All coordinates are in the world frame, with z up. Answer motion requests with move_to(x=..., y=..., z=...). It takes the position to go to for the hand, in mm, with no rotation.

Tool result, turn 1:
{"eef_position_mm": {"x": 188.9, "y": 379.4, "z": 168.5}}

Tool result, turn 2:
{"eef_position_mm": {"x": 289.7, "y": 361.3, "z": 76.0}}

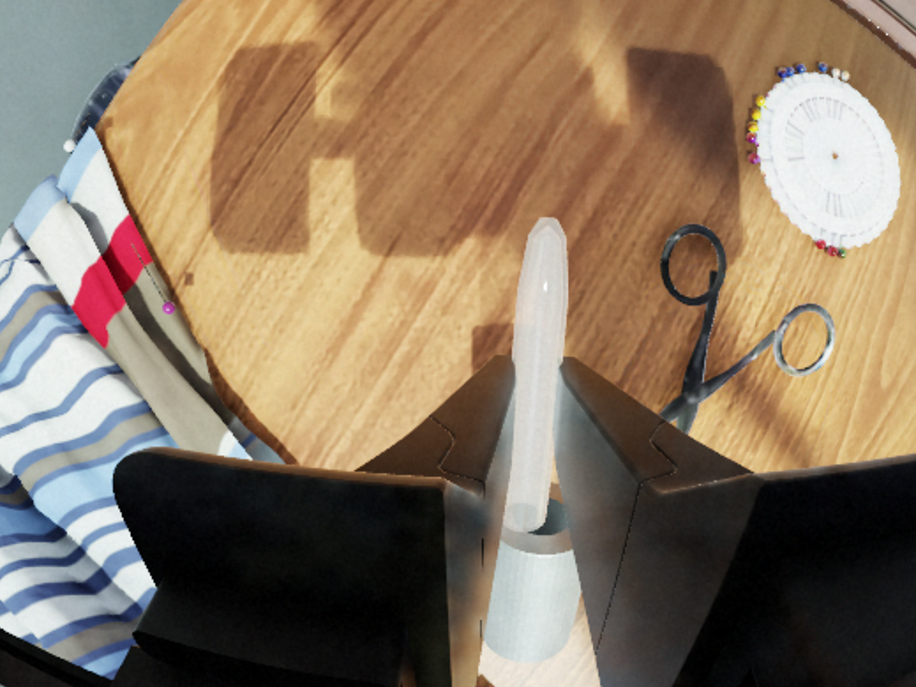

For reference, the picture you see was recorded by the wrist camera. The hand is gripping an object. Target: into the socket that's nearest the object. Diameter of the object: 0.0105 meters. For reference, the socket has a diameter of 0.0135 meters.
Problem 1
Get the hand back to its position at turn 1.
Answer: move_to(x=188.9, y=379.4, z=168.5)
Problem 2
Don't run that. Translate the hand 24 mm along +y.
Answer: move_to(x=289.7, y=385.3, z=76.0)
